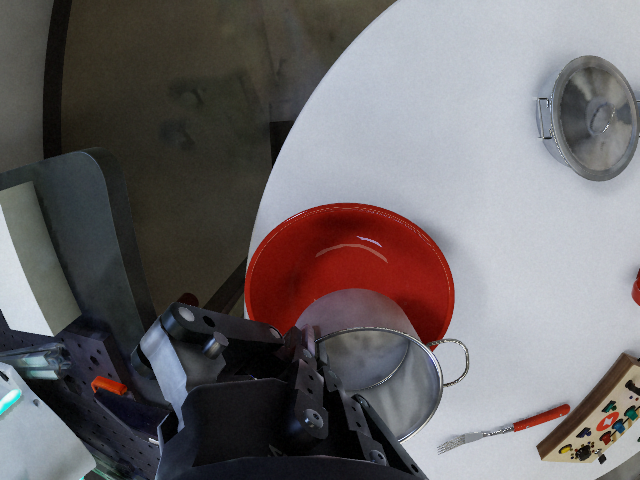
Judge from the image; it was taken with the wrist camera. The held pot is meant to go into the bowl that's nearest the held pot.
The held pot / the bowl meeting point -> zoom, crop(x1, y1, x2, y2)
crop(160, 110, 520, 470)
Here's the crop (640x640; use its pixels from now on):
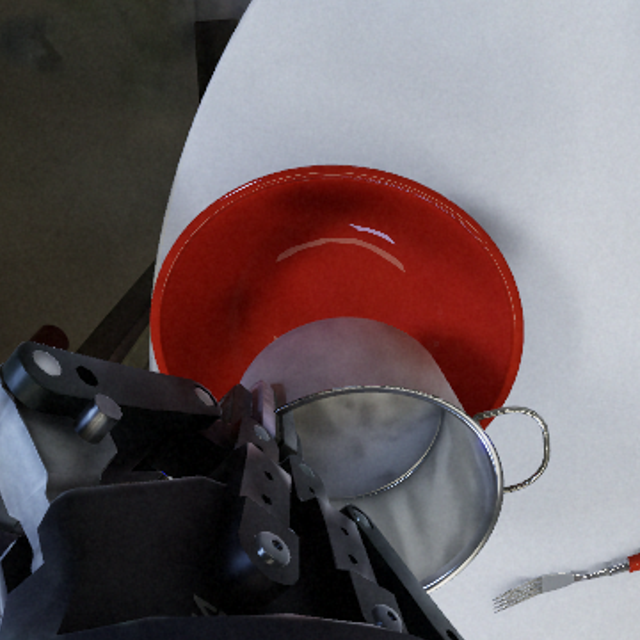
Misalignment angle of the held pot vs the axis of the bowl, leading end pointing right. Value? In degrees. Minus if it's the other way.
-7
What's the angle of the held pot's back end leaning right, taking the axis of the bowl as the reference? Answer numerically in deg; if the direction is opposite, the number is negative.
7
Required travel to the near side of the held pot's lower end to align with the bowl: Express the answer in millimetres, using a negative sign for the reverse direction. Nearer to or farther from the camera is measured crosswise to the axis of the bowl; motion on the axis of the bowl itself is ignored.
20.8
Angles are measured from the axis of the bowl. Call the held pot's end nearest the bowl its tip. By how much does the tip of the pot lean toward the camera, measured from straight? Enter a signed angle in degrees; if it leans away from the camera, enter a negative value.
-10°
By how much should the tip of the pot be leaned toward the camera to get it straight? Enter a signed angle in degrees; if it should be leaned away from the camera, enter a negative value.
10°
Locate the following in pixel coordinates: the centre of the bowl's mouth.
(333, 355)
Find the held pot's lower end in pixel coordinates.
(341, 416)
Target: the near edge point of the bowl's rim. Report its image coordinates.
(348, 177)
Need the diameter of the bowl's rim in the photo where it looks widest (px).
354 px
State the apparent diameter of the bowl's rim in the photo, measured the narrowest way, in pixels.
305 px
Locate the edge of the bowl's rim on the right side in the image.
(510, 368)
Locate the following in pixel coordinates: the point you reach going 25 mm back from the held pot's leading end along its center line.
(347, 447)
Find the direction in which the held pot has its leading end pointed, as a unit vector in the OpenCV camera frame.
[0.01, -0.18, 0.98]
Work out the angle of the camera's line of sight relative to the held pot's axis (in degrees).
29°
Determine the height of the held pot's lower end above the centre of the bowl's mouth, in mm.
14.6 mm
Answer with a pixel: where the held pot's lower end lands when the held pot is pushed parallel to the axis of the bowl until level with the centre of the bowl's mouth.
(343, 395)
